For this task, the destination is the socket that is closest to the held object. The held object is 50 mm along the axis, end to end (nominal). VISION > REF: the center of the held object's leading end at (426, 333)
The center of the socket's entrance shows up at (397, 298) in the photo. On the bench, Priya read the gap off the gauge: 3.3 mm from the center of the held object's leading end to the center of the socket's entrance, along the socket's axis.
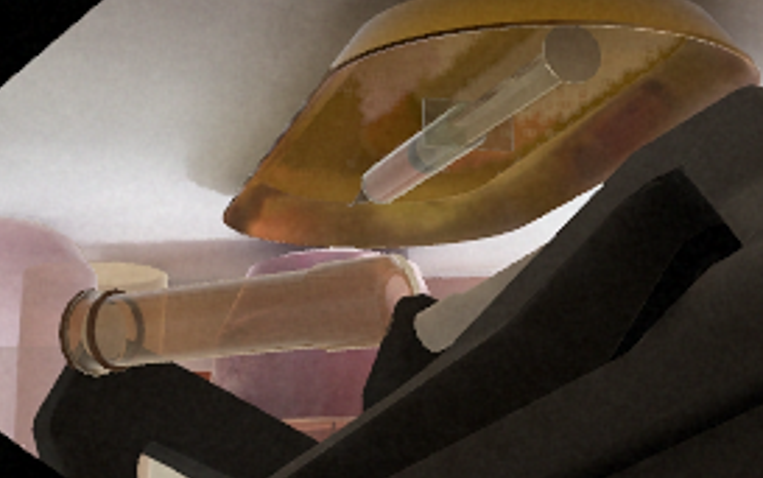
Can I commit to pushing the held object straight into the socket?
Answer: Not yet. Tilt the held object's back end 18° down in the image, pivoting on its leading end. Move the held object 3.9 mm up in the image and 0.9 mm away from the camera. Then guide it straight in.

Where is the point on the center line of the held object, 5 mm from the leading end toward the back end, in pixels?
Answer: (464, 311)

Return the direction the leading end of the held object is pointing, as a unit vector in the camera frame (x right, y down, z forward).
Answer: [-0.74, 0.54, 0.40]

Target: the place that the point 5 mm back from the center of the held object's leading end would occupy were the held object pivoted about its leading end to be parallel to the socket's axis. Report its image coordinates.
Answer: (470, 326)

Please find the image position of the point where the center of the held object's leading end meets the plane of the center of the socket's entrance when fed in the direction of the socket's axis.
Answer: (398, 338)
